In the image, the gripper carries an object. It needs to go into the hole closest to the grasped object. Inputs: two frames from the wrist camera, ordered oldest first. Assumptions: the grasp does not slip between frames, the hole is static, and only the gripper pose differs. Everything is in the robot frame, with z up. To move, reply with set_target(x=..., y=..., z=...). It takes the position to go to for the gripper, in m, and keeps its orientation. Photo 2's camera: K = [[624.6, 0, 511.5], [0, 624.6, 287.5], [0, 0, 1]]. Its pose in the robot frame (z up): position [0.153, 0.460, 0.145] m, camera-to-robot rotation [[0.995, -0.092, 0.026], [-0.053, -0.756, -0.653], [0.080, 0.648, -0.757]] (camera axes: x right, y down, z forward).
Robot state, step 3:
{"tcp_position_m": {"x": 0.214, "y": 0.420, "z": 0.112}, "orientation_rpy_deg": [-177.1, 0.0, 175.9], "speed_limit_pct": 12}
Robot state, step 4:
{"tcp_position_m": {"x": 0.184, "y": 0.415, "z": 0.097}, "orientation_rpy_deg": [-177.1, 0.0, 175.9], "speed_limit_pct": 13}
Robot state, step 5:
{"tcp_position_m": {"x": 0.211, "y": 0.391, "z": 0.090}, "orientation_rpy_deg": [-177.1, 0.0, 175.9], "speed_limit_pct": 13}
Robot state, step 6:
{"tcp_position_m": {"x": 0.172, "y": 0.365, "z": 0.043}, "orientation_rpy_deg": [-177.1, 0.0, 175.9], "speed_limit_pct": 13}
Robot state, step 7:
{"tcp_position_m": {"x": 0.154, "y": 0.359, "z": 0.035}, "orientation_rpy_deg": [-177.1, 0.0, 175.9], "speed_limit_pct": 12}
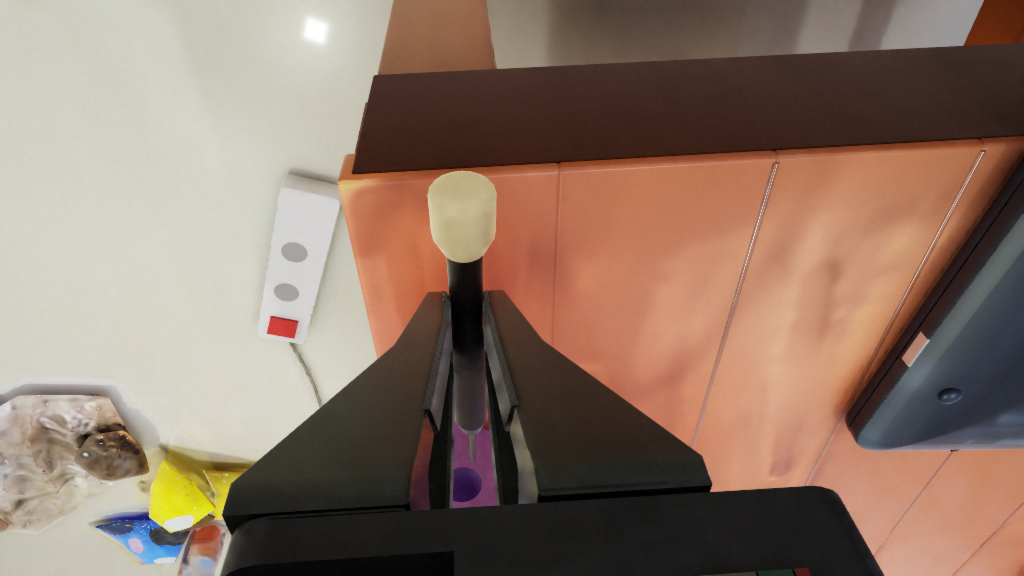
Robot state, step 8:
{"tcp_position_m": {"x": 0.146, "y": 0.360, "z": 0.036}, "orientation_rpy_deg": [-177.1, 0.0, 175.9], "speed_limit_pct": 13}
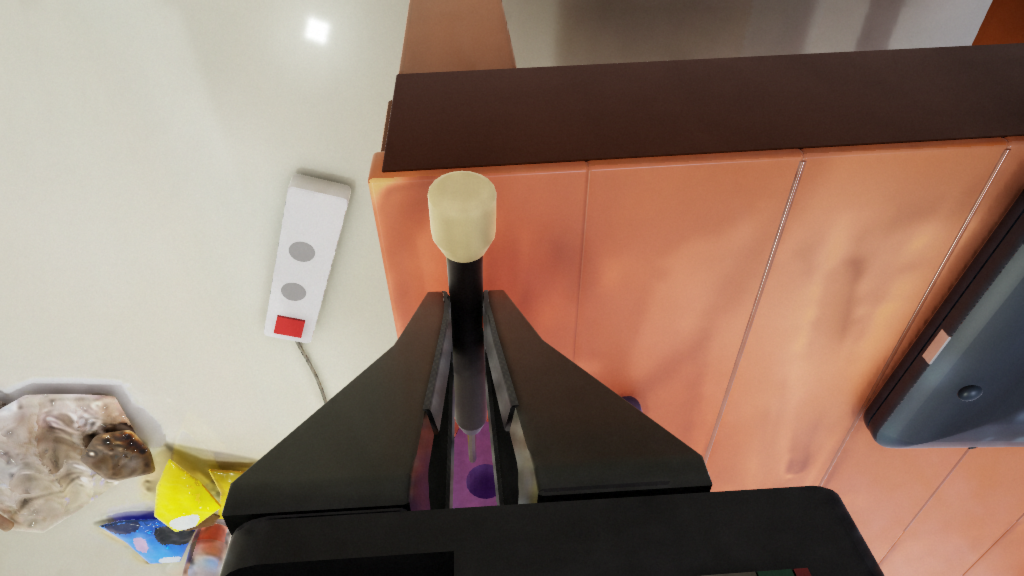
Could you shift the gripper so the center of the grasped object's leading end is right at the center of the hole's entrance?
set_target(x=0.149, y=0.346, z=0.034)
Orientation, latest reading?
[-177.1, 0.0, 175.9]
